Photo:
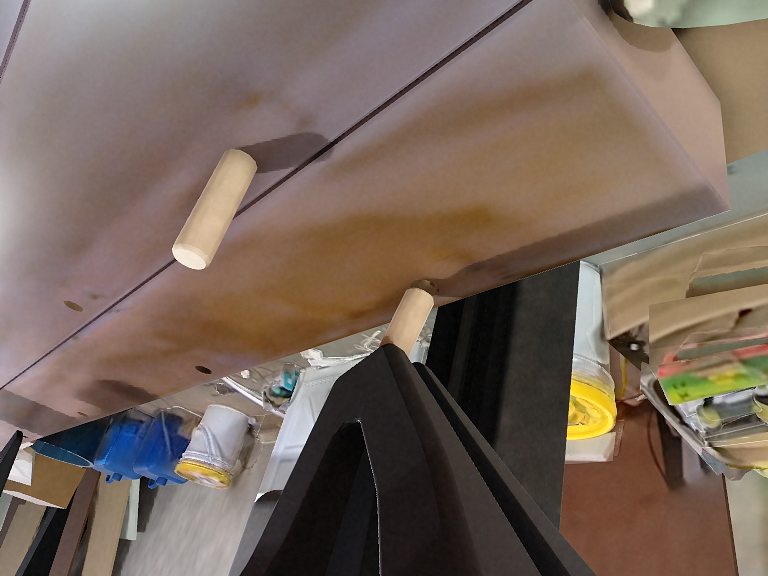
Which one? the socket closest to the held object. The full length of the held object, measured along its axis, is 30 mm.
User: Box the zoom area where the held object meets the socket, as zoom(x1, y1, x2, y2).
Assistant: zoom(380, 270, 480, 370)
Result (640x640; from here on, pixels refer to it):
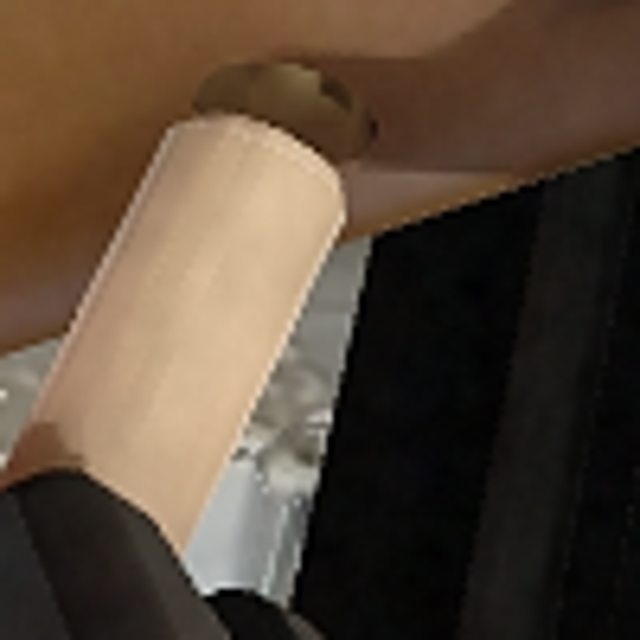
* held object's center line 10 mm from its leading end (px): (120, 456)
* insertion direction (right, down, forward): [0.24, -0.82, 0.52]
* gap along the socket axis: 1.7 mm
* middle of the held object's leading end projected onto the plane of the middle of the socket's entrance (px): (278, 106)
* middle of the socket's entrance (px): (285, 115)
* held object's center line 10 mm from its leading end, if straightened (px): (192, 450)

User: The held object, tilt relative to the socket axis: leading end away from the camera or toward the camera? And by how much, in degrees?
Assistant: 14° toward

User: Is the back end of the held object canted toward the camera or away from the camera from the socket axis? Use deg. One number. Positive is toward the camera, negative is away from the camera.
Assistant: -14

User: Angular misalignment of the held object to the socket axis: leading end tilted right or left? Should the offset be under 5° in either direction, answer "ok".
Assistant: right

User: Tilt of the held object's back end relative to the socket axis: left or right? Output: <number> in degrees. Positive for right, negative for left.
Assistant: -11
